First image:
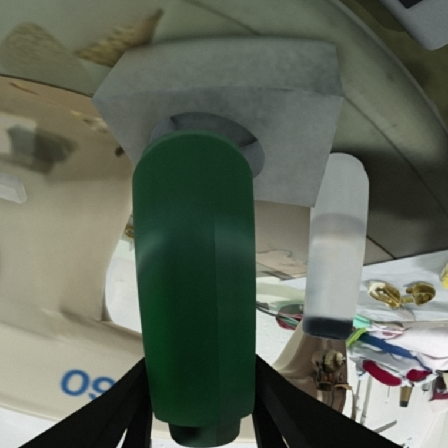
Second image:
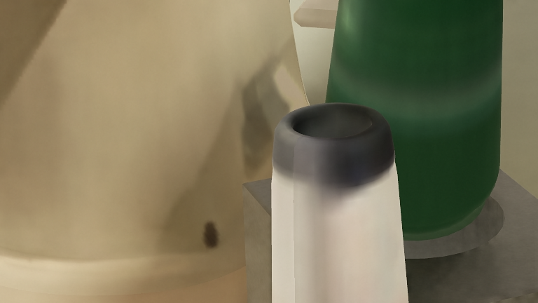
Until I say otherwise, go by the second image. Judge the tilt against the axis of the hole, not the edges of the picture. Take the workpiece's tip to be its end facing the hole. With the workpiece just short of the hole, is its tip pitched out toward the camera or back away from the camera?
Back away from the camera

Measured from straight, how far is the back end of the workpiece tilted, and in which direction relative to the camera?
14°, toward the camera

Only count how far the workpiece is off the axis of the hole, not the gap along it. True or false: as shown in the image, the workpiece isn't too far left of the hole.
False

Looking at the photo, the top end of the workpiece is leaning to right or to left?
right

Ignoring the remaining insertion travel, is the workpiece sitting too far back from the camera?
Yes.
